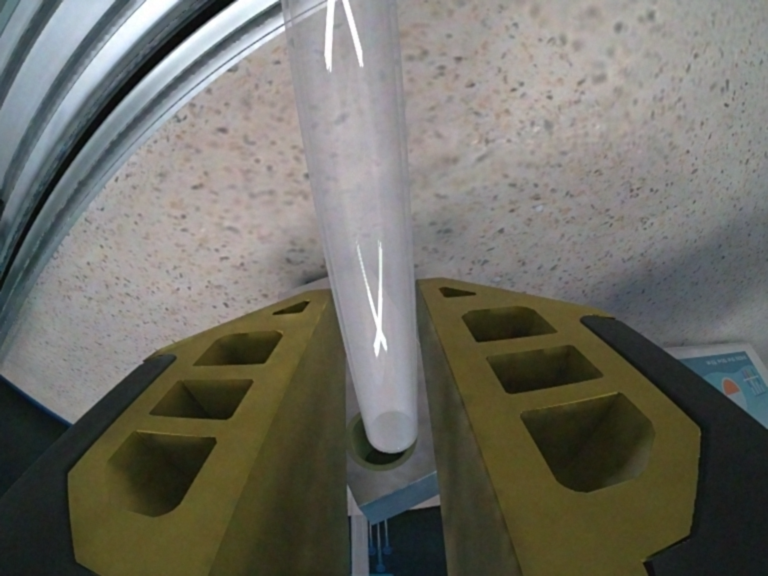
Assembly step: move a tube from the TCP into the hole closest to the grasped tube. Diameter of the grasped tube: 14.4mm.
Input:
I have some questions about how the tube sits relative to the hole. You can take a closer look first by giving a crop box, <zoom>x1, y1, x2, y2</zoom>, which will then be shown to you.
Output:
<zoom>290, 280, 500, 490</zoom>
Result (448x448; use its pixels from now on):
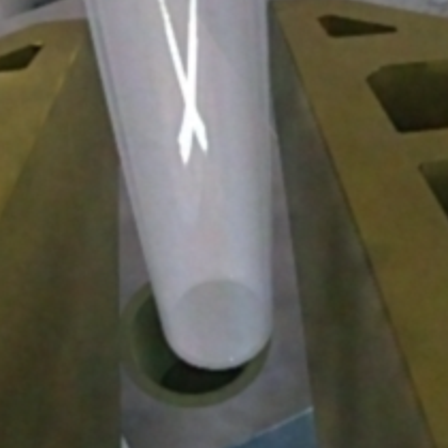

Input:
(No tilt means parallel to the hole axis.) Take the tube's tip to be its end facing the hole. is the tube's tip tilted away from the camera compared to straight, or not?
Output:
no

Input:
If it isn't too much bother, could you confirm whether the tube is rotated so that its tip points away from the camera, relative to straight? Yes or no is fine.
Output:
No

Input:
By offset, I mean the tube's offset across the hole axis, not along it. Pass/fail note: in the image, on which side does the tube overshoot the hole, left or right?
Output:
Right

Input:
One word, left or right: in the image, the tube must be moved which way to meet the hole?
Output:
left
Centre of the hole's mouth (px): (193, 335)
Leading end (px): (218, 320)
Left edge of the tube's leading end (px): (163, 328)
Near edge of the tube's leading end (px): (225, 368)
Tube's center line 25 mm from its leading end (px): (202, 206)
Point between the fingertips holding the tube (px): (186, 41)
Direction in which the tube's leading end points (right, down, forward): [0.08, 0.79, 0.61]

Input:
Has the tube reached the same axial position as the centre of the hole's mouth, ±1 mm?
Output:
No
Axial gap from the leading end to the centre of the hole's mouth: 5.0 mm
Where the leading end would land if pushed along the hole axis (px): (219, 334)
